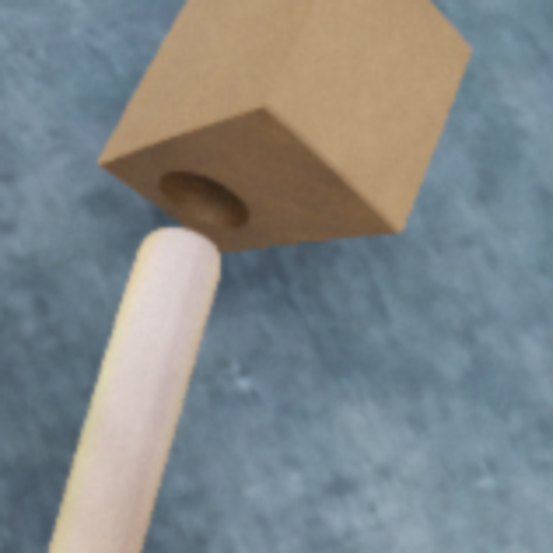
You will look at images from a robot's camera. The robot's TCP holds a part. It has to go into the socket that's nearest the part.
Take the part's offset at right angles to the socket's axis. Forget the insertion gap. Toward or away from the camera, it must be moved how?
Toward the camera
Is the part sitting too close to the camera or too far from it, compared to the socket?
Too far
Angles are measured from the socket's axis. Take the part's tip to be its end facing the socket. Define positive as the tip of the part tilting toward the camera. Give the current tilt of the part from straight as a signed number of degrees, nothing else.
-6
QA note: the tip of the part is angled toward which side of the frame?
Left
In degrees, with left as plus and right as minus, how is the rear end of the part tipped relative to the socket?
-8°
